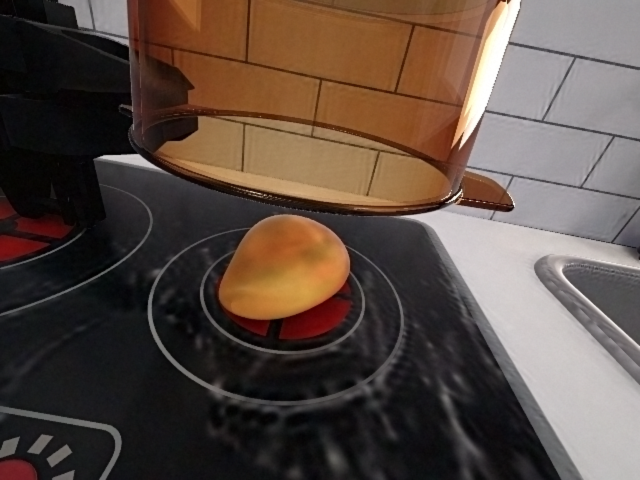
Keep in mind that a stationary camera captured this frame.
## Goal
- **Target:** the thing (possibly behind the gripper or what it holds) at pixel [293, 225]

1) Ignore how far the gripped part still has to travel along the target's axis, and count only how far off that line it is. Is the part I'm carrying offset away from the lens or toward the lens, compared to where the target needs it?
It's offset toward the lens.
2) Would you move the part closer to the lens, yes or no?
No
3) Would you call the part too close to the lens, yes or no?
Yes
